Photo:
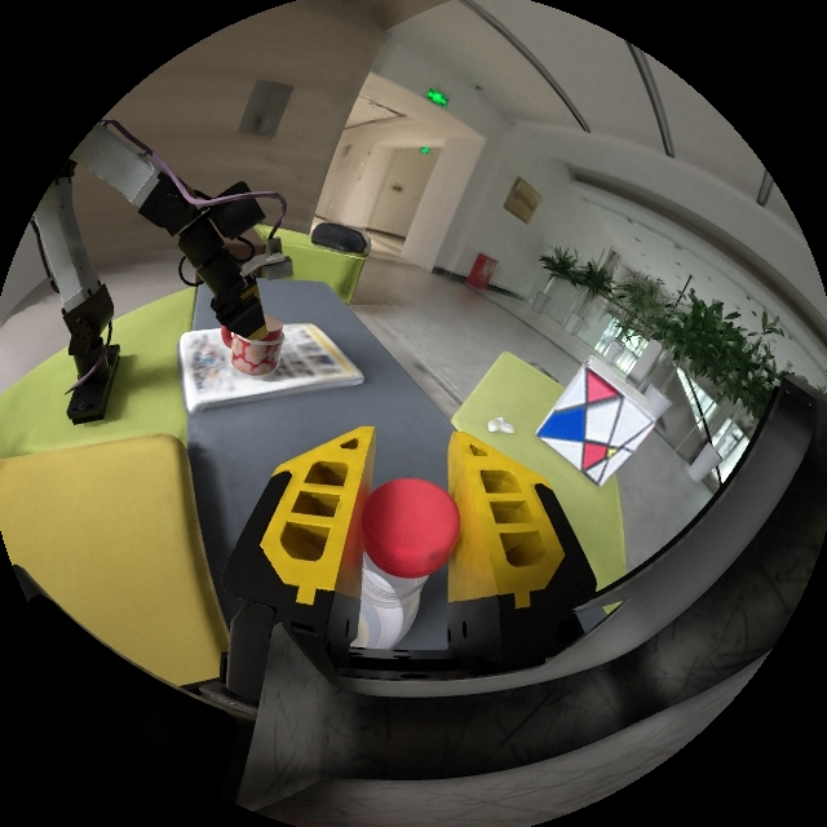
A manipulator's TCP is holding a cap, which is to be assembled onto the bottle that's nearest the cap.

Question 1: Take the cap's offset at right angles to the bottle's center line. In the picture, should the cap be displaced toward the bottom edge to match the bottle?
Yes
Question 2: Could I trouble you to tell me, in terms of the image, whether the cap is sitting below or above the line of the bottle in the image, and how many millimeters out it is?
Above, 2.5 mm
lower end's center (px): [408, 538]
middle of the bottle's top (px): [396, 558]
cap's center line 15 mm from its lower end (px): [411, 515]
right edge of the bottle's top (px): [431, 563]
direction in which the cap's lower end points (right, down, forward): [-0.08, 0.80, 0.59]
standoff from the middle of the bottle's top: 0.0130 m
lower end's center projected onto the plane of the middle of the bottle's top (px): [397, 553]
